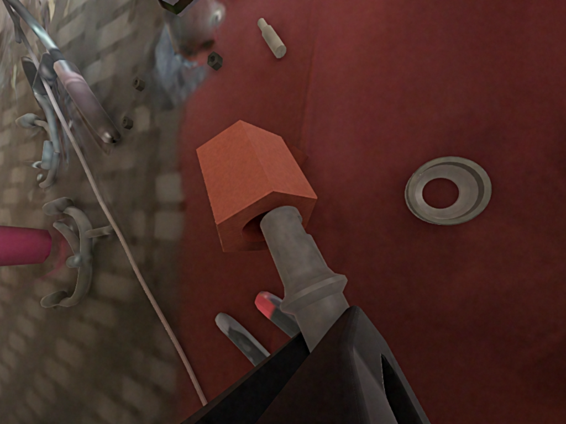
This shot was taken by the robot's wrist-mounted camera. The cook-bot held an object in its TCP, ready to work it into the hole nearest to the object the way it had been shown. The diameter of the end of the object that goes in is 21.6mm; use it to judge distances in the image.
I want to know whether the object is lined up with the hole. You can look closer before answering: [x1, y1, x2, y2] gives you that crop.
[190, 170, 390, 370]
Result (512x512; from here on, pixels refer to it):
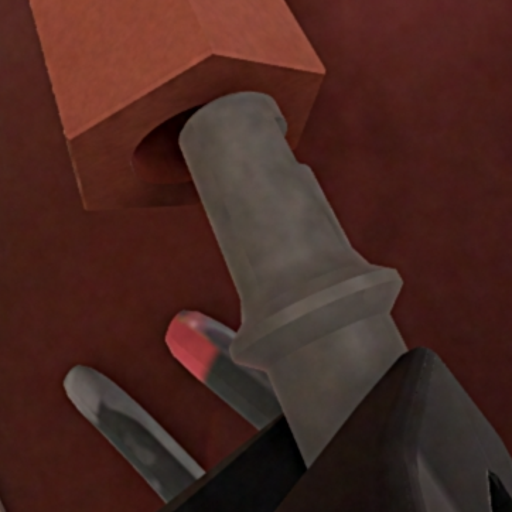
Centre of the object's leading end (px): (226, 120)
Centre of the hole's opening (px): (201, 144)
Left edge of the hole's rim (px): (134, 174)
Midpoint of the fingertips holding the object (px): (383, 423)
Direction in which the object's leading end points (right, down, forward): [-0.38, -0.79, 0.49]
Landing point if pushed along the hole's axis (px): (221, 110)
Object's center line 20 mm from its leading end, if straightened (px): (278, 235)
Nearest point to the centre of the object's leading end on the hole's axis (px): (205, 154)
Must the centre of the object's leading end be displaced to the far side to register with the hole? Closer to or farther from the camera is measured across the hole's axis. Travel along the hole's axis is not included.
Yes
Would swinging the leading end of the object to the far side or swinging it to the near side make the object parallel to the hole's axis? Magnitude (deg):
0°
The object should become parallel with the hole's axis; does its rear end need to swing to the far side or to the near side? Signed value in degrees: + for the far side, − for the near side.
0
